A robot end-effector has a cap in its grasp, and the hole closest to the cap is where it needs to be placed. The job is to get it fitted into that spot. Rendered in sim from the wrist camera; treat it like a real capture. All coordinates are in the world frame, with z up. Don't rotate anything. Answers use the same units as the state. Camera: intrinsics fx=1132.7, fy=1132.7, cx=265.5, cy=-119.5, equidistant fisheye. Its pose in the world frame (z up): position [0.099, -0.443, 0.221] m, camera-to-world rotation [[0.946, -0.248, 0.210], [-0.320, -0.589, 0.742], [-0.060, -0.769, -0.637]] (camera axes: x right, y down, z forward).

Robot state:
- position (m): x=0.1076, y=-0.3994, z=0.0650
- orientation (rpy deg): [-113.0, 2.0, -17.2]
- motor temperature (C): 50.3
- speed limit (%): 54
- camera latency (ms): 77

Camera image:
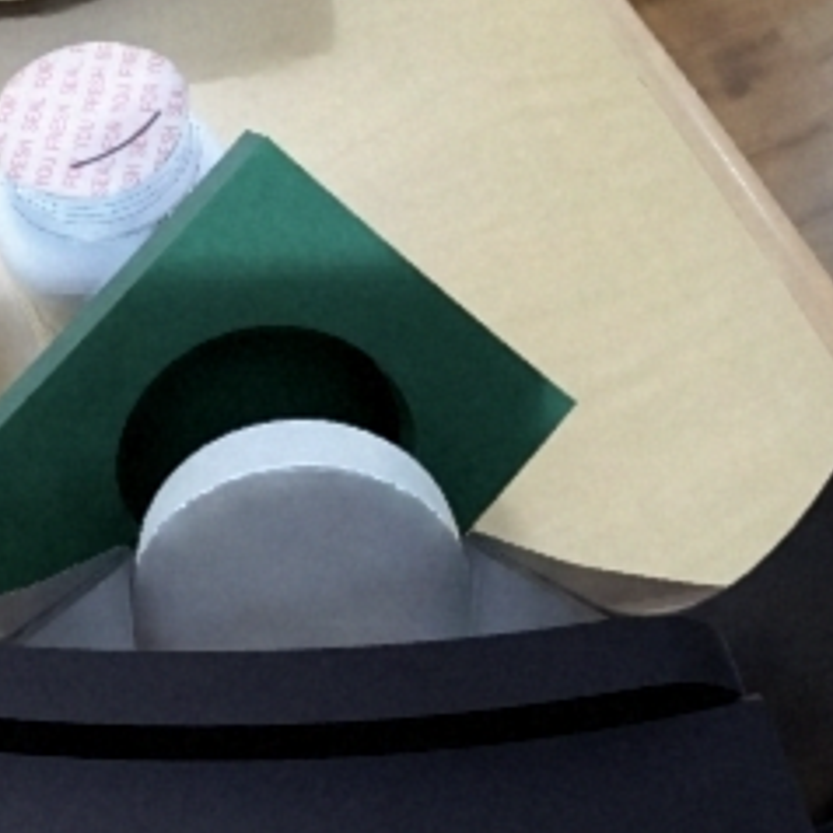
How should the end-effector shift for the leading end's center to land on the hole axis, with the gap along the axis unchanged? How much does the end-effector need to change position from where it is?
x=0.0013, y=0.0066, z=0.0061
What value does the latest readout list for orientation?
[-113.0, 2.0, -17.2]
